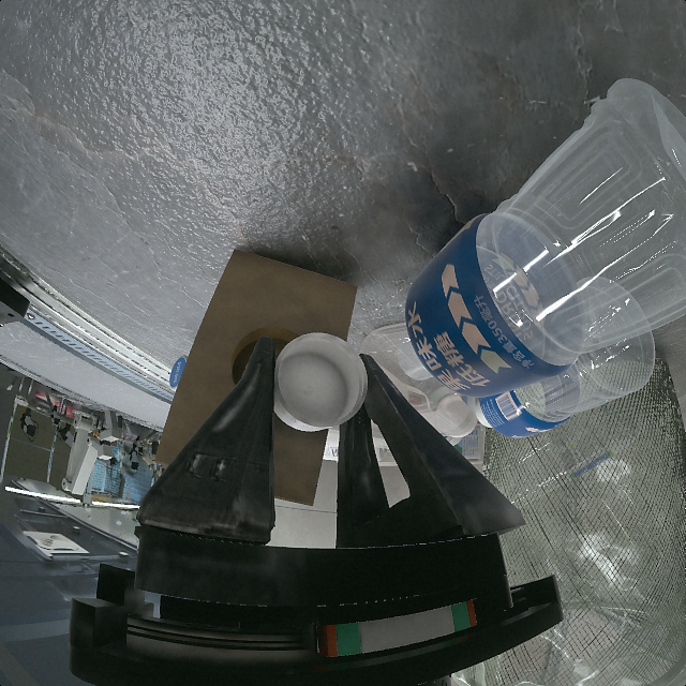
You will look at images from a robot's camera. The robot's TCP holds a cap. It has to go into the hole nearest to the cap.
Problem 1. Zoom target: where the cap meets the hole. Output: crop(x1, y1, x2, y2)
crop(180, 340, 450, 610)
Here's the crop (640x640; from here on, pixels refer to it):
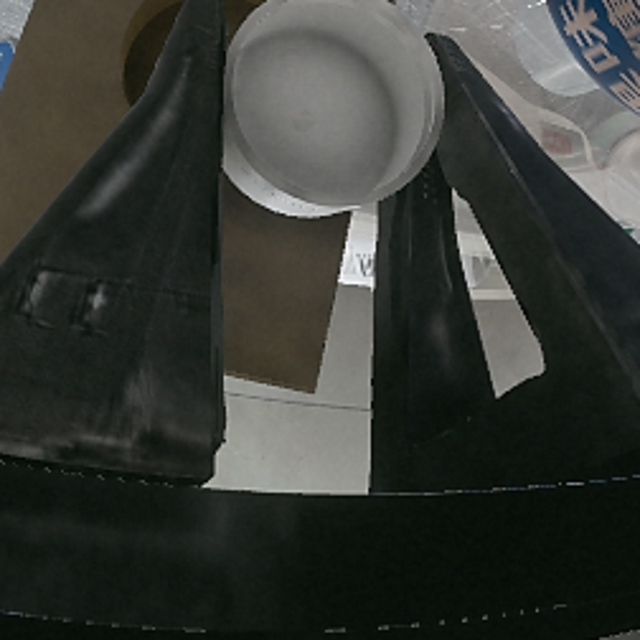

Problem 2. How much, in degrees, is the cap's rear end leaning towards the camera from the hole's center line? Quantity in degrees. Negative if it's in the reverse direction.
2

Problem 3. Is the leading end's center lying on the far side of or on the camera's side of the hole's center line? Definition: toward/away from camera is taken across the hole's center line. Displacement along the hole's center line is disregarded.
Camera's side

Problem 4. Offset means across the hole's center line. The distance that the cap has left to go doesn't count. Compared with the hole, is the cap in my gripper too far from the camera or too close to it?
It's too close to the camera.

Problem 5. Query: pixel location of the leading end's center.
[303, 121]

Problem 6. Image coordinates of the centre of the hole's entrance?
[222, 62]

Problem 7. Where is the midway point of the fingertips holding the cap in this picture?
[312, 48]

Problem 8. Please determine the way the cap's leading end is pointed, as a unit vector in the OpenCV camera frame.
[-0.31, 0.33, 0.89]

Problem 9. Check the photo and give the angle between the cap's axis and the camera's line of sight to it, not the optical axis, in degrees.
17 deg

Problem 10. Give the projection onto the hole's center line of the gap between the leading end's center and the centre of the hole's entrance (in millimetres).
14 mm

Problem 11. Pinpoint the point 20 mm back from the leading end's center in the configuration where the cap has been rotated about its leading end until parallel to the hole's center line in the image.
[330, 84]

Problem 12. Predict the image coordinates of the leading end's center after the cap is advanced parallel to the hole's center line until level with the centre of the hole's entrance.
[289, 142]
